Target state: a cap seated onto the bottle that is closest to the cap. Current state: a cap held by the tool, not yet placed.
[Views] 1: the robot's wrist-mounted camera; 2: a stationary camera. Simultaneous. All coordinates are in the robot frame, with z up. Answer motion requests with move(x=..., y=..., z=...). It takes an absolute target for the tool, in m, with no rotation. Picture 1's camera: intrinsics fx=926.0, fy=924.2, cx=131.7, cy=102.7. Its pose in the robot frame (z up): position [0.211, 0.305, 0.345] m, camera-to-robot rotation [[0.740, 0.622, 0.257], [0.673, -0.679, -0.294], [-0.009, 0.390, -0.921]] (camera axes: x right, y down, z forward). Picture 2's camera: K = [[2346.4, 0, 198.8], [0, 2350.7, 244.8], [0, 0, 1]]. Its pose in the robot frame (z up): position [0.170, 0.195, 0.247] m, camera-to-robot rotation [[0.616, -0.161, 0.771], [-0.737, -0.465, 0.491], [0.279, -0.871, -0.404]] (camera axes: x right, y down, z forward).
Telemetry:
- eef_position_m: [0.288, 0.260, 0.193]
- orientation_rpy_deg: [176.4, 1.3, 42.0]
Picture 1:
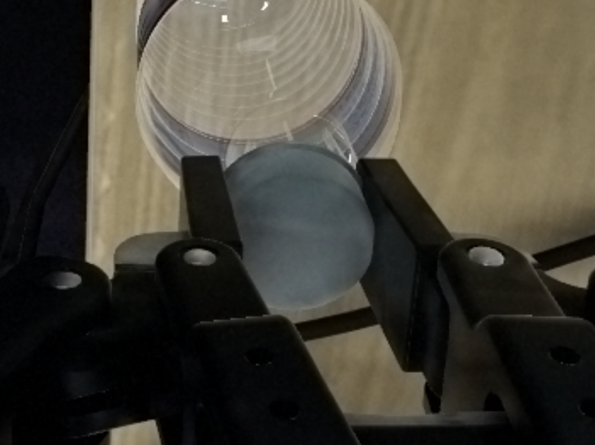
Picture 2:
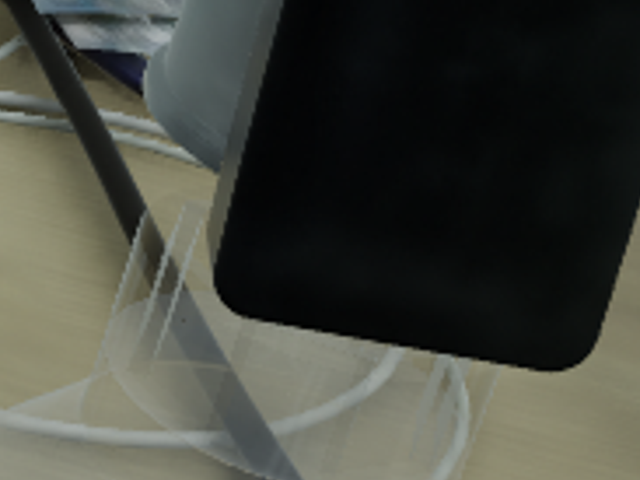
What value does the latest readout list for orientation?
[176.4, 1.3, 42.0]

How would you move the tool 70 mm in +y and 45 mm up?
move(x=0.288, y=0.330, z=0.238)

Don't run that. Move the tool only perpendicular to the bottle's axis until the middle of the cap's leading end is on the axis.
move(x=0.292, y=0.262, z=0.193)
